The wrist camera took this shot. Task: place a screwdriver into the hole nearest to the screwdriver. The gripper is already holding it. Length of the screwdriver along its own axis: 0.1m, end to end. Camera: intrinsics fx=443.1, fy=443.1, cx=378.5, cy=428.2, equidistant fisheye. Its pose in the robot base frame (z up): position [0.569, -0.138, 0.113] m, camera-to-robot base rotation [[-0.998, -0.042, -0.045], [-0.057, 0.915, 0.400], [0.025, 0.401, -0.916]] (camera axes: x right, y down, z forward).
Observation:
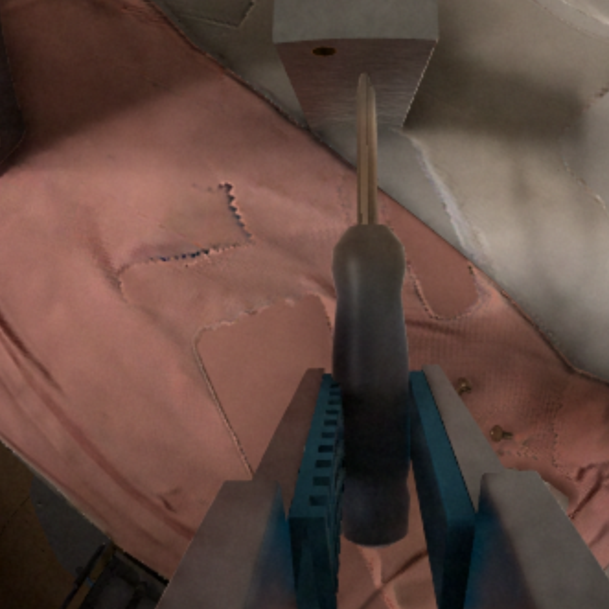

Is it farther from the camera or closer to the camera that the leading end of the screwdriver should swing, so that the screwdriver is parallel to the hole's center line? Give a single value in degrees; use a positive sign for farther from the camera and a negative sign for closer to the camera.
-10.8
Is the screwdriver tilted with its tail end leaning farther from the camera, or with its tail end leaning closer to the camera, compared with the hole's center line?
Closer
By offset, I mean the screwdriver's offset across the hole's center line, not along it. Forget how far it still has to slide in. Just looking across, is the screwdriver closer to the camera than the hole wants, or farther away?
farther away
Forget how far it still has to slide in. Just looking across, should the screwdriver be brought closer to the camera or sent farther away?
closer
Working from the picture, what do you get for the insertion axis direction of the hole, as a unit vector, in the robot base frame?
[0.07, -1.00, 0.00]
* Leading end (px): (365, 73)
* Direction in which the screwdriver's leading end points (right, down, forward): [-0.03, -0.97, -0.22]
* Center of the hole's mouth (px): (324, 51)
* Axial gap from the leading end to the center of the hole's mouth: 2.2 mm
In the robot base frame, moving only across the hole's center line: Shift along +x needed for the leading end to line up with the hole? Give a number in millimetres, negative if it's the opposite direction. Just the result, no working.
7.8
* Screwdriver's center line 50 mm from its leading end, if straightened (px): (369, 297)
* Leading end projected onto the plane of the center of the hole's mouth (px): (364, 64)
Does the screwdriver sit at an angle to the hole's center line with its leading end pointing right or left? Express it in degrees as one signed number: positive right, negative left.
0.1
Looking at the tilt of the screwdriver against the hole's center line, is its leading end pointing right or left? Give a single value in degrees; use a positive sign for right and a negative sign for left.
0.1
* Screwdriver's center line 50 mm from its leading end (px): (370, 298)
